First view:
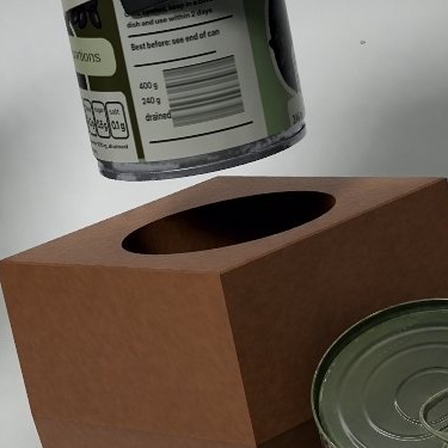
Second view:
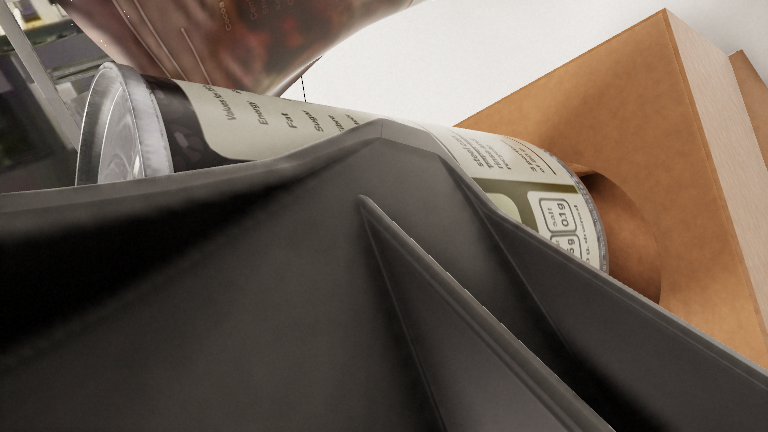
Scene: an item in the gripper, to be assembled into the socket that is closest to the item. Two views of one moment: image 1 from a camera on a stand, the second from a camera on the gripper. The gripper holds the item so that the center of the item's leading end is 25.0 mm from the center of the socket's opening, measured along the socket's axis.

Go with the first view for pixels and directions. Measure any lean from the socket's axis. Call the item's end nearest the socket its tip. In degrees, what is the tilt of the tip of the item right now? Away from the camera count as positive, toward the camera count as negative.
+2°
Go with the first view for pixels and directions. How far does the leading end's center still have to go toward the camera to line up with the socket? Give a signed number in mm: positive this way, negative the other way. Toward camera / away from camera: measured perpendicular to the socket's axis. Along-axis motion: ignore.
4
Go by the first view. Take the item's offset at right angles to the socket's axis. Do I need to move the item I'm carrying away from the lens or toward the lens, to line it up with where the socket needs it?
I need to move it toward the lens.
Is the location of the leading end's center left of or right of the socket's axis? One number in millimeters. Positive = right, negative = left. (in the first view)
-4
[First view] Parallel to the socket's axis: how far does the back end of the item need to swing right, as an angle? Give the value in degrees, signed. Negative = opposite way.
-1
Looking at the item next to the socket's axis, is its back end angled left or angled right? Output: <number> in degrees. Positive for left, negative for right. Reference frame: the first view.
-1
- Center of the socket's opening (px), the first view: x=228, y=221
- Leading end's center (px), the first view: x=202, y=150
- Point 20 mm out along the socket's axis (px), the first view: x=216, y=165
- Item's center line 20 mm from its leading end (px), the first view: x=191, y=93
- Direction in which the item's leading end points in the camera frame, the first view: [0.19, 0.95, 0.27]
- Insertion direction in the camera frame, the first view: [0.20, 0.95, 0.23]
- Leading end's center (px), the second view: x=494, y=255
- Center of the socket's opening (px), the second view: x=543, y=270
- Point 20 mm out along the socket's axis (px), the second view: x=507, y=272
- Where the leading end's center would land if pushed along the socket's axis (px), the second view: x=540, y=254
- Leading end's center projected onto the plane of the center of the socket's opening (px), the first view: x=217, y=221
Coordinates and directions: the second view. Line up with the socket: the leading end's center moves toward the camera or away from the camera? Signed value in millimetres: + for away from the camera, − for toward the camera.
-1
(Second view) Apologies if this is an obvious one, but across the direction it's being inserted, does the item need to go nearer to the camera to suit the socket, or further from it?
nearer
